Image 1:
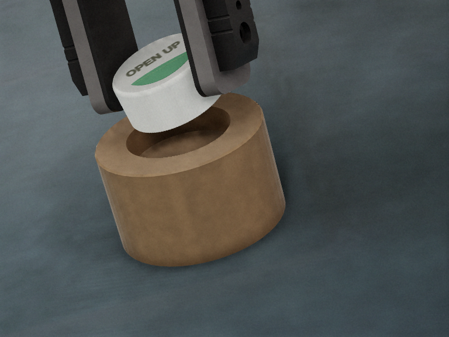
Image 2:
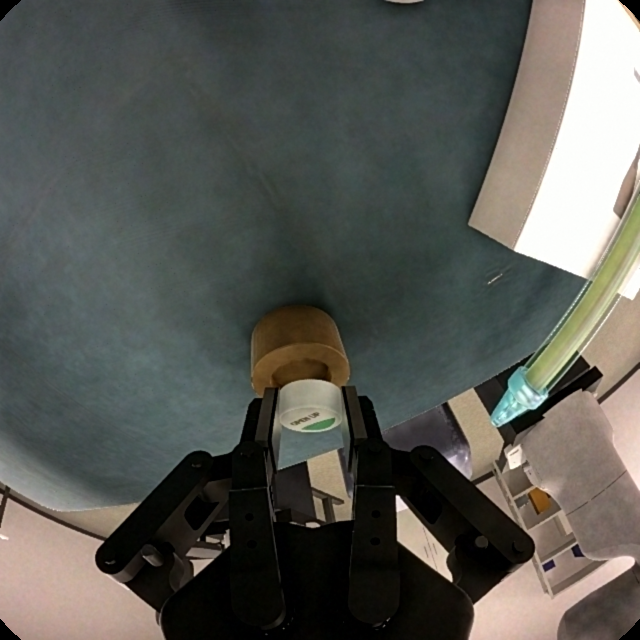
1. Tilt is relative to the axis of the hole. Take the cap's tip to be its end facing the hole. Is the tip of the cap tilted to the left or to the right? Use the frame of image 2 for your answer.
The tip is tilted to the right.

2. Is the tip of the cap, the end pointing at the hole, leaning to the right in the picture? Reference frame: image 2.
Yes

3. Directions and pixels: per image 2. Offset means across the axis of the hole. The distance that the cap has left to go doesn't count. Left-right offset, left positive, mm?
-3.2 mm

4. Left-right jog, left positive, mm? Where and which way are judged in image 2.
3.2 mm

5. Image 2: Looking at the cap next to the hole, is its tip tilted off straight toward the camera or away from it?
Its tip is tilted off toward the camera.
